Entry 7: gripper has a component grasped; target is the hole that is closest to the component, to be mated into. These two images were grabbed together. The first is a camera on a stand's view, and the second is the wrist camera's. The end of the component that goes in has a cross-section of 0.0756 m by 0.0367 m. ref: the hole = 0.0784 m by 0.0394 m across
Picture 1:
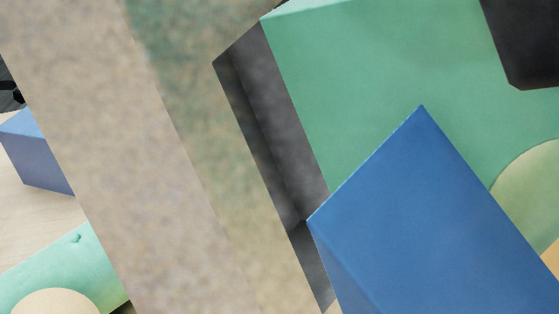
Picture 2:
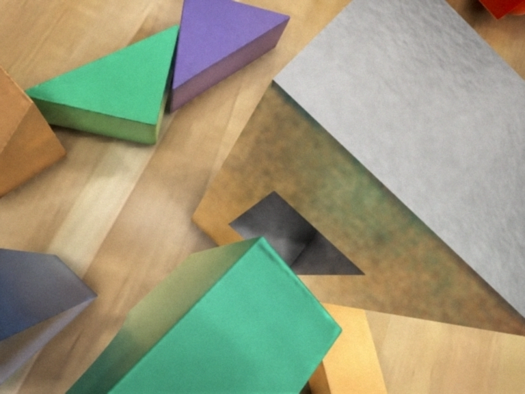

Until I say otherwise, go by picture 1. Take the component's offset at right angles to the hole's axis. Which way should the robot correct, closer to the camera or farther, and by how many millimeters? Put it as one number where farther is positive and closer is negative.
+6 mm
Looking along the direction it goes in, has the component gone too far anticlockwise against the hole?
No
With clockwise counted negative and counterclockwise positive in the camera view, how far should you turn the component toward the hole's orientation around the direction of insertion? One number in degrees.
+6.7°
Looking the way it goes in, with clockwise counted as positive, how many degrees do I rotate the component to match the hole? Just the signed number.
-6.7
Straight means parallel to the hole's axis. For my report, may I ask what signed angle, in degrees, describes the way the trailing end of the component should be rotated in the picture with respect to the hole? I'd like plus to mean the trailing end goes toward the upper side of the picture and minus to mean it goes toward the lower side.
-3.3°
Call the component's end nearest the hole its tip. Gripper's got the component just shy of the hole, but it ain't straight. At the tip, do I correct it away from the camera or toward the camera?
Toward
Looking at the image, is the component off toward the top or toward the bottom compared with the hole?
It's off toward the top of the image.
